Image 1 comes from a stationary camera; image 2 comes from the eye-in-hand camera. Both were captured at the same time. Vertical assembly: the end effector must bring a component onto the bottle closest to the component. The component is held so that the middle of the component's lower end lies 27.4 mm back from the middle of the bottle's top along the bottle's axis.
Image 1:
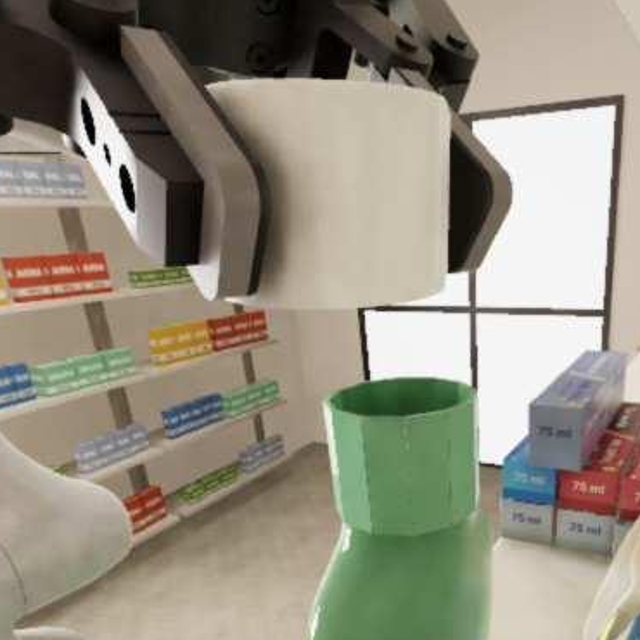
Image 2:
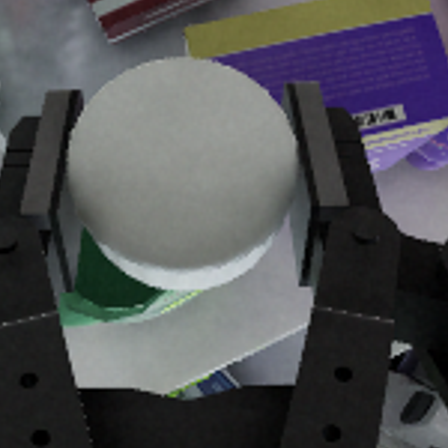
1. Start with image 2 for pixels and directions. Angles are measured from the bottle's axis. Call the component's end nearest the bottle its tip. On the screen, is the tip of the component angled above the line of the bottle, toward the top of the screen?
No

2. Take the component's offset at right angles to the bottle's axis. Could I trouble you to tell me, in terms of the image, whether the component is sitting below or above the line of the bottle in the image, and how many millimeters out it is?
Above, 10.2 mm

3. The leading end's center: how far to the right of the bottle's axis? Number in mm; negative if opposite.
19.9

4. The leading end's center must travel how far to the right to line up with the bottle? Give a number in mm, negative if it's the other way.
-19.9
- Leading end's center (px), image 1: (337, 288)
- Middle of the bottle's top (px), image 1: (400, 395)
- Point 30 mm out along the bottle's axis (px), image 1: (391, 265)
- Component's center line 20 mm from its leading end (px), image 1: (328, 173)
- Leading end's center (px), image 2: (184, 197)
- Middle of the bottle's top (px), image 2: (107, 249)
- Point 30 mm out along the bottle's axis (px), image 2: (92, 244)
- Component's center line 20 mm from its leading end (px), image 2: (184, 178)
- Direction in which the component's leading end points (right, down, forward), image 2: [0.09, 0.21, 0.97]
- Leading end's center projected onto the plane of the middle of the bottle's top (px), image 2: (185, 208)
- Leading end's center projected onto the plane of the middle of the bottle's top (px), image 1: (351, 422)

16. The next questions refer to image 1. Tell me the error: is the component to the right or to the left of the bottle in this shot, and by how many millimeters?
To the left, 11.5 millimeters

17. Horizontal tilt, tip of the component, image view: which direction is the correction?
Right

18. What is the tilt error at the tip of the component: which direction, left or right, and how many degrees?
Left, 2°
